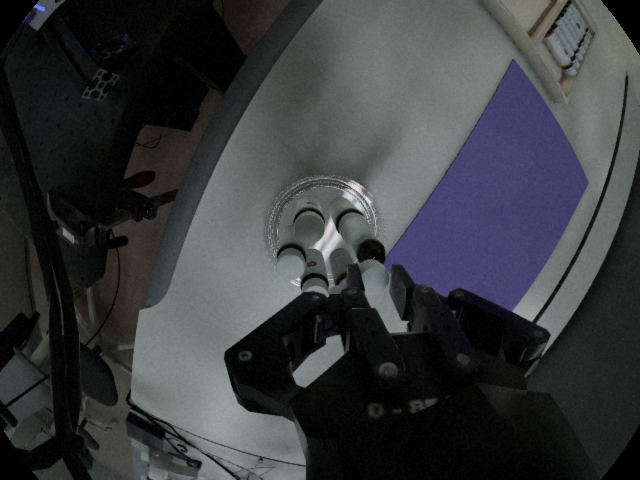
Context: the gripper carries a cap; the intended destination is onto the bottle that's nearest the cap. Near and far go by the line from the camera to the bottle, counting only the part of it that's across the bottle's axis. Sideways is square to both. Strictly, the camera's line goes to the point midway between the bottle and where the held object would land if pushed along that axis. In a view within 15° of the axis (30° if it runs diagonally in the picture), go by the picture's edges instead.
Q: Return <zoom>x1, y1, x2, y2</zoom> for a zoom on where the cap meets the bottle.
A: <zoom>310, 190, 410, 290</zoom>
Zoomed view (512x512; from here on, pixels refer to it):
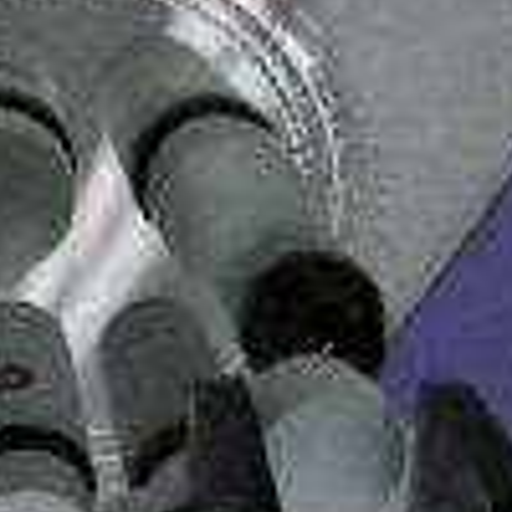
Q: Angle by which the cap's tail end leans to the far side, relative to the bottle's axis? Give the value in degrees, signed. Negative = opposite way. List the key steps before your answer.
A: If it were straight, the cap would be seen about 30° from end-on
It's seen about 29° from end-on
Its tail end leans 30 - 29 = 1° to the near side, so its leading end points to the far side
So: -1
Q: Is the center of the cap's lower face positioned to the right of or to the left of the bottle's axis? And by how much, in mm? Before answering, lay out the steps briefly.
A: Leading end at (303, 423), bottle at (330, 352)
Gap along the axis ≈ 20.7 mm
Pushed straight on, it lands at (272, 364)
Its miss has a component of 55.9 px left
Scale that way ≈ 6.57 px/mm
Offset = 55.9 / 6.57 = 8.5 mm
So: 8.5 mm left
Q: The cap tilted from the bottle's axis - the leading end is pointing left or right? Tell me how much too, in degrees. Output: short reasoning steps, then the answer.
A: Leading end at (303, 423)
10 mm back along its center line: (322, 455)
If it were straight, that would be at (321, 457)
The difference has a component of 1.2 px right
At about 7.66 px/mm, that's 1.2 / 7.66 = 0.2 mm
Its tail end leans asin(0.2 / 10) = 1° that way, so its leading end points left
So: 1° left
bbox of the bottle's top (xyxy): [272, 297, 387, 406]
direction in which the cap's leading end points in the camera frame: [-0.06, -0.30, 0.95]
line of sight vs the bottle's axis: 28°
